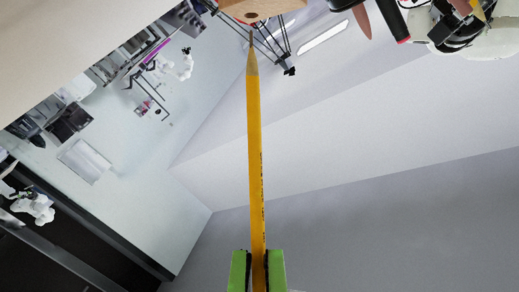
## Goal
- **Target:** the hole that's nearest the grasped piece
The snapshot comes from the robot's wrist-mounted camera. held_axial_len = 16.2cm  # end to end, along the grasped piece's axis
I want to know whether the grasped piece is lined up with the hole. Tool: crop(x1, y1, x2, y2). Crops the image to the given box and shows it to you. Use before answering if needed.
crop(200, 0, 300, 100)
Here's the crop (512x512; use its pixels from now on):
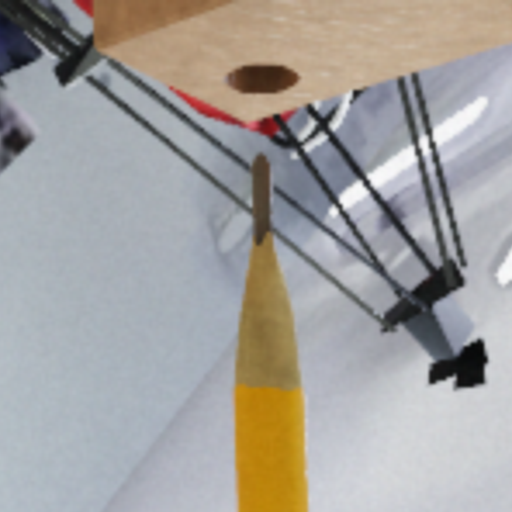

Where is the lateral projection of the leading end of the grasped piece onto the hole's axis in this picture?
(264, 160)

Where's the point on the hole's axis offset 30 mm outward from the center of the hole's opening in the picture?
(271, 361)

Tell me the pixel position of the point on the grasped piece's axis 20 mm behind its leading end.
(267, 338)

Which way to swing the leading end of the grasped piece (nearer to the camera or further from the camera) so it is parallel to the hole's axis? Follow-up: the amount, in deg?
6° nearer

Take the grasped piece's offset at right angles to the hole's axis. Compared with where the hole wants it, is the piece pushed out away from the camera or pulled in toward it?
Pulled in

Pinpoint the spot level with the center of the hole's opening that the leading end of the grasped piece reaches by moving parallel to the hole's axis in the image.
(258, 73)

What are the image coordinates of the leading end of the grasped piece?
(260, 154)
